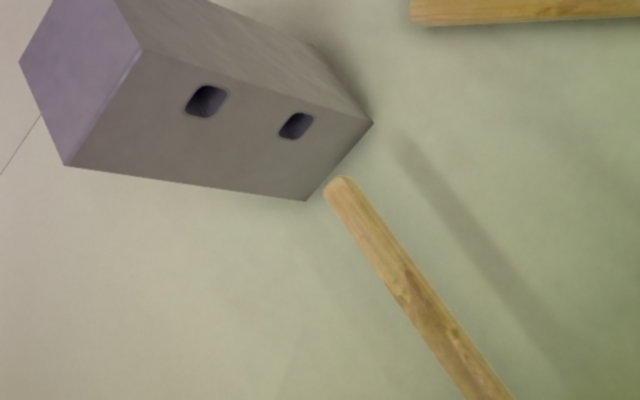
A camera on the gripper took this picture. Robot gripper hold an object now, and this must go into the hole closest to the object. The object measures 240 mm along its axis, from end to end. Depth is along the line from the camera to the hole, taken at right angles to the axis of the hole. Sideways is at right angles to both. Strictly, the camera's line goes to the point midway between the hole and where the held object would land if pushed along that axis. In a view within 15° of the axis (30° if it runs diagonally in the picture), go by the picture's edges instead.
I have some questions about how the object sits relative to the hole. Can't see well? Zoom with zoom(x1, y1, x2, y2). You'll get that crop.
zoom(190, 40, 490, 340)
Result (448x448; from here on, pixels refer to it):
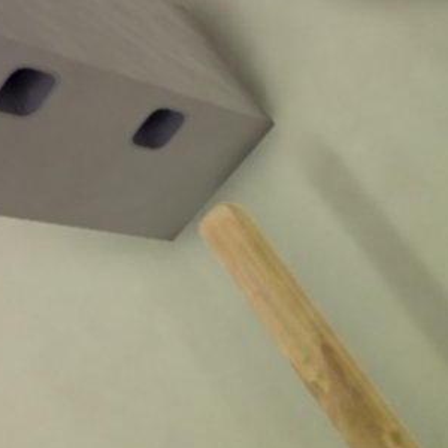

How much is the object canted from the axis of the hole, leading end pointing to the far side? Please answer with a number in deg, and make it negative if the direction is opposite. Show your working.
If it were straight, the object would be seen about 60° from end-on
It's seen about 63° from end-on
Its tail end leans 63 - 60 = 3° to the far side, so its leading end points to the near side
Answer: -3

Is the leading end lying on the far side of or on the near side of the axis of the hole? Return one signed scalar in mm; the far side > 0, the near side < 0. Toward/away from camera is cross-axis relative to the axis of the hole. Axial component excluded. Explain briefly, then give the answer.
Leading end at (216, 213), hole at (158, 129)
Gap along the axis ≈ 26.3 mm
Pushed straight in, it lands at (143, 108)
Its miss has a component of 26.1 px to the near side
Scale that way ≈ 3.28 px/mm
Offset = 26.1 / 3.28 = 8.0 mm
Answer: -8.0

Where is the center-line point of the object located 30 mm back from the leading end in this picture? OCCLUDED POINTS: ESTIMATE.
(318, 356)

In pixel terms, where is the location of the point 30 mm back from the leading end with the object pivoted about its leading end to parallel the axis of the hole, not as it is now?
(315, 355)
